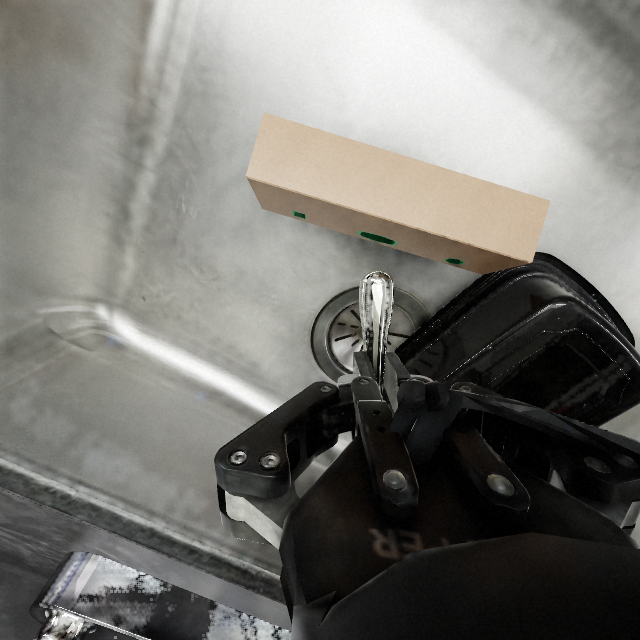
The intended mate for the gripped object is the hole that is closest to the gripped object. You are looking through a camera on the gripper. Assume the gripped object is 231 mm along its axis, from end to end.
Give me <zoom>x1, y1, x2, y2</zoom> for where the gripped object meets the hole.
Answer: <zoom>270, 170, 470, 370</zoom>
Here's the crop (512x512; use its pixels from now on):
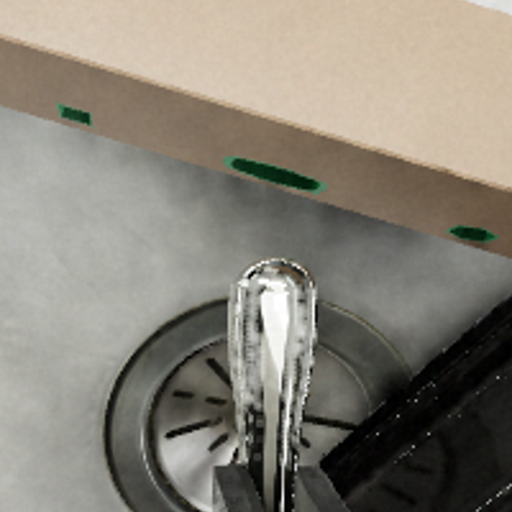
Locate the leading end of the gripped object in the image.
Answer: (274, 255)
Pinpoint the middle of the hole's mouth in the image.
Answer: (275, 175)
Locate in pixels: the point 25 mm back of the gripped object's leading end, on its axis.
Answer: (270, 362)
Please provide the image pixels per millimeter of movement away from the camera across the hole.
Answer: 1.4
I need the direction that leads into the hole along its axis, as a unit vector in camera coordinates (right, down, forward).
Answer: [0.28, -0.96, -0.01]
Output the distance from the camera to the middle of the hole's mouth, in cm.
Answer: 17.6 cm
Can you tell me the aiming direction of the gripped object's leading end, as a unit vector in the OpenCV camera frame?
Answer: [0.01, -0.99, -0.11]
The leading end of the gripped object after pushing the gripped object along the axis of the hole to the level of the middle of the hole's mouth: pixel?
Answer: (298, 173)
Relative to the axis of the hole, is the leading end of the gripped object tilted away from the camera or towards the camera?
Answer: towards
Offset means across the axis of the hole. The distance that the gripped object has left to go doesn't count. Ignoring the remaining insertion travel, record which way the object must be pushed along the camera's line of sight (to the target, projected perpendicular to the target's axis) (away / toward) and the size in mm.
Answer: Away, 4.7 mm
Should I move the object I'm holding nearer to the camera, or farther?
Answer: I should move it farther.
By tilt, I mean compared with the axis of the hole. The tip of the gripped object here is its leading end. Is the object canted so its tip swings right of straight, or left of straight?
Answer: Left
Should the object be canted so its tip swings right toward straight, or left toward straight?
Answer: Right
